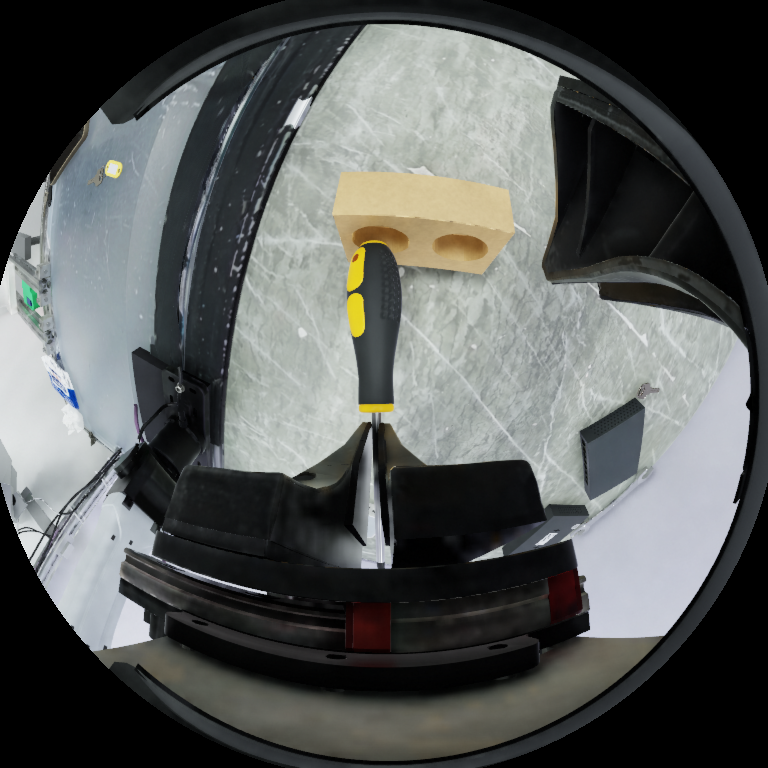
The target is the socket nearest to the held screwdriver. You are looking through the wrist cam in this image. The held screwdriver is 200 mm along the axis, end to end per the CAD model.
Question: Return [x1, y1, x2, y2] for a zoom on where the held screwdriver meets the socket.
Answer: [240, 200, 490, 450]
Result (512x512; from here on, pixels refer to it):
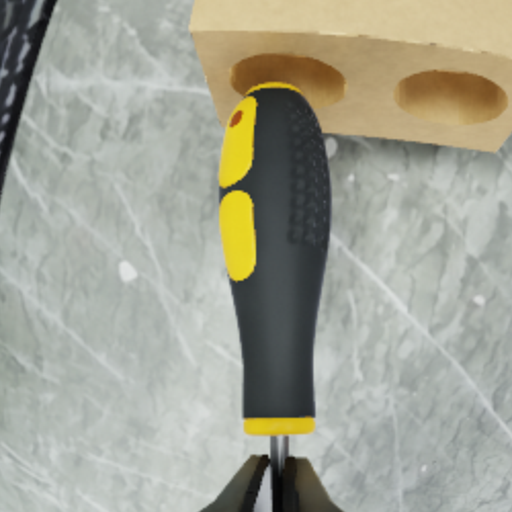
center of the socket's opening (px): (288, 83)

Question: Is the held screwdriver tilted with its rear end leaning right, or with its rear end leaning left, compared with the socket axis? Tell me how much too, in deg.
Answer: 5° right

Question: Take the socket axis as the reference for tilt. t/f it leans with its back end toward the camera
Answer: true

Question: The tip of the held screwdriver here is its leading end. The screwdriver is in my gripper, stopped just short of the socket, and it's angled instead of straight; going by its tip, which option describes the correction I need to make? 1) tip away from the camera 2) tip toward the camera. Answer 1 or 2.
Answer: 2
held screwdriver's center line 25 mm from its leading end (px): (274, 166)

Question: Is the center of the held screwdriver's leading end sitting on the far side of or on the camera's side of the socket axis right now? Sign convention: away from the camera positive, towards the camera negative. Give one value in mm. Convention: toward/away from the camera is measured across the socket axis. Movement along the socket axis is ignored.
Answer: 2

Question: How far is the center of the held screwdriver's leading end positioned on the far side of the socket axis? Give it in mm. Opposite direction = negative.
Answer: 2
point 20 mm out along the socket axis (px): (282, 140)
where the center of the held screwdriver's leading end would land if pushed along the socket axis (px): (274, 85)
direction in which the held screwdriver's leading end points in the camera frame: [-0.02, -1.00, 0.09]
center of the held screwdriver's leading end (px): (273, 95)
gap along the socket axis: 4 mm
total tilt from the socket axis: 7°
